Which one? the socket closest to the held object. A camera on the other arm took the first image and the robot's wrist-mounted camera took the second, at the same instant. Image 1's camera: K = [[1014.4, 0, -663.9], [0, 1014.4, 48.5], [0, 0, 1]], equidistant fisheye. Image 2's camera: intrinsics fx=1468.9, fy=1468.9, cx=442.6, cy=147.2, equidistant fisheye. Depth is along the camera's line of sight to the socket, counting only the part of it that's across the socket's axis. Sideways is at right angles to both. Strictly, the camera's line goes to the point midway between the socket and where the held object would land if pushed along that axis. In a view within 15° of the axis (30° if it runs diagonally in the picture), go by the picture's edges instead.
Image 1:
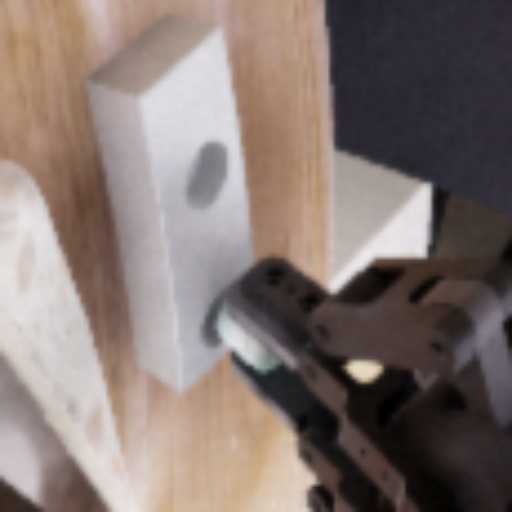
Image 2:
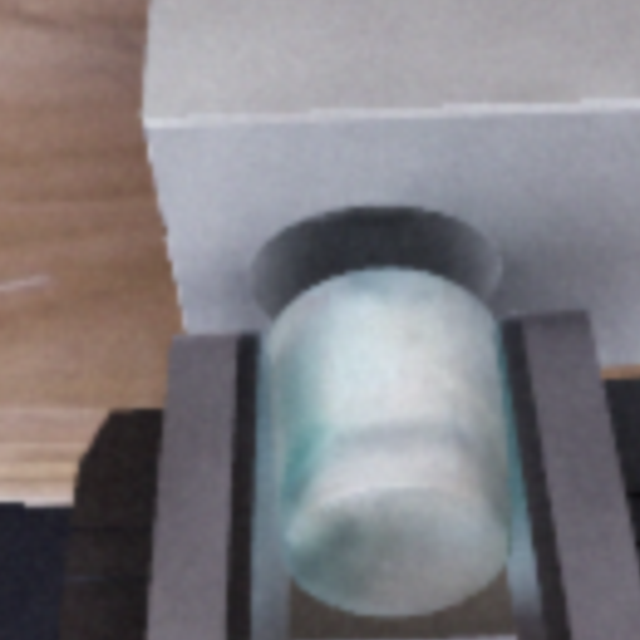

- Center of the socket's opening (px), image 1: (222, 317)
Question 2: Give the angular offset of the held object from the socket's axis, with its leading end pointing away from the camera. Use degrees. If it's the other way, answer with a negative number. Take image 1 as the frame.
8
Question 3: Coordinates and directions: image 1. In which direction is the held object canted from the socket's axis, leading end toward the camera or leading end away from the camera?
Away
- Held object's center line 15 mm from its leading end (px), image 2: (394, 502)
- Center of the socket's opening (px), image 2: (374, 279)
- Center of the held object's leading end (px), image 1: (240, 312)
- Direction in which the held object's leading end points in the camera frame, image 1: [0.17, -0.30, 0.94]
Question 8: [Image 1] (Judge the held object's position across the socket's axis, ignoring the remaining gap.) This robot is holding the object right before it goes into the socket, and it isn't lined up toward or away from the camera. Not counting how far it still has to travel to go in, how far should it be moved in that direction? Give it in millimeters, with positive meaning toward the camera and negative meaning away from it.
+2.3 mm
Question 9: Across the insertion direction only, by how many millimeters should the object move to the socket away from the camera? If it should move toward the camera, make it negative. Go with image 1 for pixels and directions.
-2.3 mm
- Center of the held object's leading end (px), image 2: (383, 354)
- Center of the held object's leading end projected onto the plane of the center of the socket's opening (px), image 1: (231, 307)
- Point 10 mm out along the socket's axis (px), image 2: (381, 391)
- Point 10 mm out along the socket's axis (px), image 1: (244, 330)
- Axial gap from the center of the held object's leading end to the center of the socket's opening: 4.2 mm
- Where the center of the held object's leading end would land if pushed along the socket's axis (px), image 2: (380, 309)
